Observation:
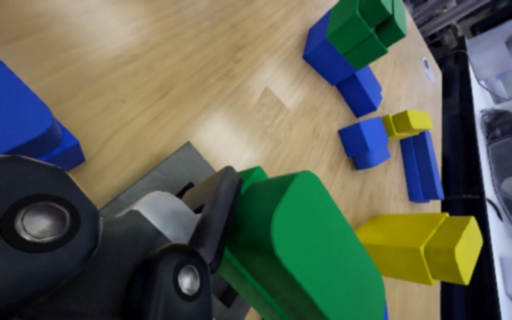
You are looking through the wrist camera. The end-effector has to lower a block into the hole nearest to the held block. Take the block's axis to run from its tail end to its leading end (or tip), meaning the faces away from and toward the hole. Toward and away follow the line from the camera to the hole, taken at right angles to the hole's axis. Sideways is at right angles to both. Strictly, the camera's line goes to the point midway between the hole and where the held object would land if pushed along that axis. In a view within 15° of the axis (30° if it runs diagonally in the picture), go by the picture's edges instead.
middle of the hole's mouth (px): (209, 244)
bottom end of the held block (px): (254, 252)
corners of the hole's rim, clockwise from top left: (140, 227), (190, 181), (261, 256), (228, 309)
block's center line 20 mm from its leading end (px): (290, 258)
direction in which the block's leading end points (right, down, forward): [-0.65, 0.22, 0.73]
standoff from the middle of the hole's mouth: 36.4 mm
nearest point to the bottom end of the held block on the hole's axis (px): (243, 251)
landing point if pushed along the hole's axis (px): (218, 244)
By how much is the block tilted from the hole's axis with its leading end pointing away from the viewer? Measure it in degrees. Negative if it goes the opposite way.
-6
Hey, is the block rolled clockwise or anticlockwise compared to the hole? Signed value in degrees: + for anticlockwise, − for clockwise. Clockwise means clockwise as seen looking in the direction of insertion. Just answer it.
0
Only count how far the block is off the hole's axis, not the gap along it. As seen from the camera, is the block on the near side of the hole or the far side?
far
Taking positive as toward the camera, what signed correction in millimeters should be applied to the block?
+5.4 mm
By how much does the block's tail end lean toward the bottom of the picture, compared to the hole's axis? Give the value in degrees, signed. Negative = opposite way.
-2
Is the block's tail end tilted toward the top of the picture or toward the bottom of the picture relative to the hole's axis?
up
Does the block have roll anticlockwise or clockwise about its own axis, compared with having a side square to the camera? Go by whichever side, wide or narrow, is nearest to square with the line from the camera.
clockwise
